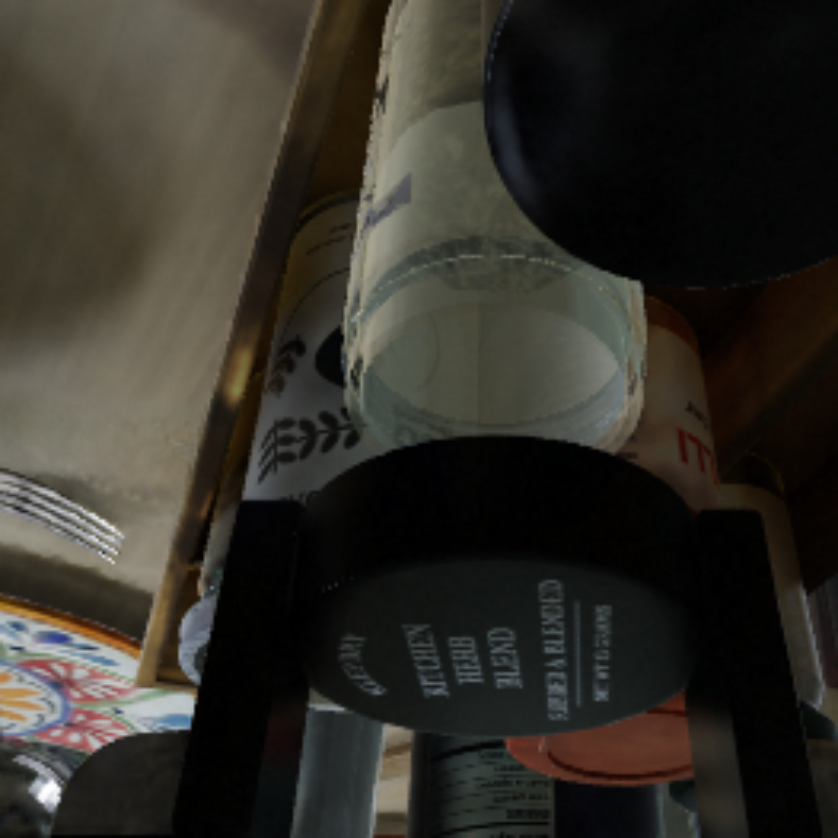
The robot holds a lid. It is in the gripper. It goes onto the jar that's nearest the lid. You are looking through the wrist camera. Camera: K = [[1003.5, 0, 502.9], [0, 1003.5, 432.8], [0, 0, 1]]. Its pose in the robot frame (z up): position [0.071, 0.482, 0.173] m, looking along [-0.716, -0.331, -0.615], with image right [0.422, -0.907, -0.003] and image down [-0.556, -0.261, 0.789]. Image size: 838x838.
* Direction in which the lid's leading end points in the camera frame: [0.00, -0.79, 0.61]
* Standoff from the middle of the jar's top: 30.7 mm

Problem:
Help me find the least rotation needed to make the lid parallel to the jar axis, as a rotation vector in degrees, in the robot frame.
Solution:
[0, 0, 0]
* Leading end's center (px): [498, 554]

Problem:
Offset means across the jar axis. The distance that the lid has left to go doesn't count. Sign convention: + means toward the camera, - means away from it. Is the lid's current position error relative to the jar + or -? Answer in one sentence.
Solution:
The error is +.

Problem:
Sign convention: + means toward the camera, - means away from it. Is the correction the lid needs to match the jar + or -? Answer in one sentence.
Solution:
The correction is -.

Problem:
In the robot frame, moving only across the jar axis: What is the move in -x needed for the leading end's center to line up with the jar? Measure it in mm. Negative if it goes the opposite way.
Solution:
+8.3
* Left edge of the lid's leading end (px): [297, 553]

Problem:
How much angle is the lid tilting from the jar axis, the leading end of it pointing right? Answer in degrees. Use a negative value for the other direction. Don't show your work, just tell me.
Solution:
0

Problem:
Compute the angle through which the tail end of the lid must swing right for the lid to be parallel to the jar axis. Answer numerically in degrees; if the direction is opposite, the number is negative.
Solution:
0

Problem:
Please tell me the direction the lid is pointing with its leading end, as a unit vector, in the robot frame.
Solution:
[0.00, 0.00, -1.00]
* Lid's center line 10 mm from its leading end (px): [497, 629]
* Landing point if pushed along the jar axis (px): [499, 367]
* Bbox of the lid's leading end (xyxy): [295, 433, 700, 643]
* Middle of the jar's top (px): [494, 407]
